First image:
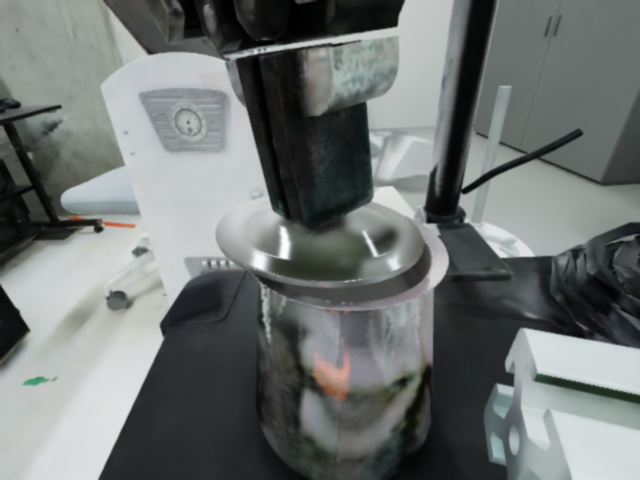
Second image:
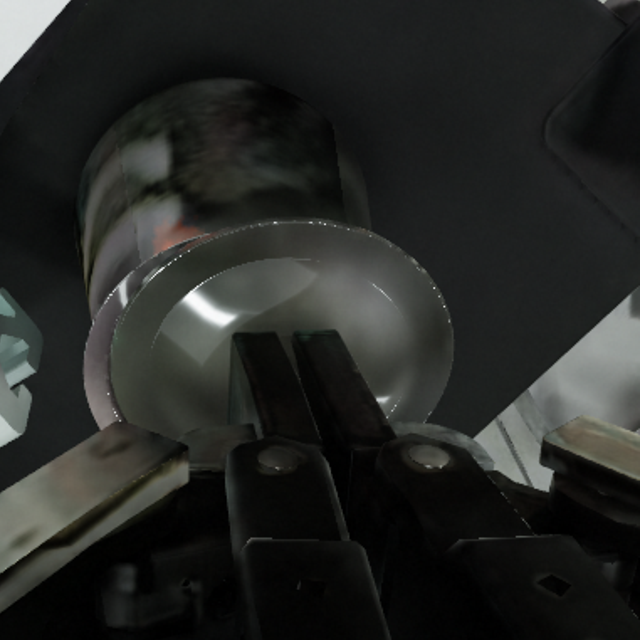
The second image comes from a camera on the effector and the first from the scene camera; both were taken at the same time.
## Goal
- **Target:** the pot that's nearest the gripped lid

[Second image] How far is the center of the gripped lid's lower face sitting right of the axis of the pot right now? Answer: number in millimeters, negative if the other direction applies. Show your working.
Leading end at [279, 362], pot at [245, 375]
Gap along the axis ≈ 3.6 mm
Pushed straight on, it lands at [276, 350]
Its miss has a component of 35.5 px right
Scale that way ≈ 6.0 px/mm
Offset = 35.5 / 6.0 = 5.9 mm
Answer: 5.9
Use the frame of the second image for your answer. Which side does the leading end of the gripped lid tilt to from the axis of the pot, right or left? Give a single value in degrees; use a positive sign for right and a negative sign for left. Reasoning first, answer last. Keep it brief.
Leading end at [279, 362]
10 mm back along its center line: [285, 400]
If it were straight, that would be at [285, 395]
The difference has a component of 1.3 px left
At about 6.47 px/mm, that's 1.3 / 6.47 = 0.2 mm
Its rear end leans asin(0.2 / 10) = 1° that way, so its leading end points right
Answer: 1
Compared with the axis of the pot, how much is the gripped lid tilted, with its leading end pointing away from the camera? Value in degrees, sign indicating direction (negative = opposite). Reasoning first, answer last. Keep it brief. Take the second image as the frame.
If it were straight, the gripped lid would be seen about 32° from end-on
It's seen about 38° from end-on
Its rear end leans 38 - 32 = 6° farther from the camera, so its leading end points closer to the camera
Answer: -6
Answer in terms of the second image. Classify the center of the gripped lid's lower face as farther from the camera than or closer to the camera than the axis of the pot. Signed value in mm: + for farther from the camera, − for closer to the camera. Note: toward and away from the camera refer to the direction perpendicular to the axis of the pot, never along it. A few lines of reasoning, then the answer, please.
The second image: leading end at [279, 362], pot at [245, 375]
The first image: leading end at [319, 230], pot at [345, 242]
Let g be the gap along the axis, d the offset away from the second image's camera, and s the offset to the right in the second image
s ≈ 5.9 mm
In the second image it looks -1.4 mm out along the axis: 0.54 g + 0.84 d - 0.02 s = -1.4
In the first image it looks 3.2 mm out along the axis: 0.86 g + 0.41 d + 0.3 s = 3.2
Solving: g = 3.4 mm, d = -3.7 mm
Answer: -3.7
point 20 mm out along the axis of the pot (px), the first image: [346, 173]
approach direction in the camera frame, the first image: [0.02, 0.87, 0.50]
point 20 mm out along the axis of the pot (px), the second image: [255, 445]
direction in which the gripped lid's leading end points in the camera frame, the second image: [0.03, -0.58, 0.82]
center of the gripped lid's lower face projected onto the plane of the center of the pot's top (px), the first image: [320, 241]
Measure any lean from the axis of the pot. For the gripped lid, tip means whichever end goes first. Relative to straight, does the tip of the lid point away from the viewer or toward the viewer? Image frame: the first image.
toward
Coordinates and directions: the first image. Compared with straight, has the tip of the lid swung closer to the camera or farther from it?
closer
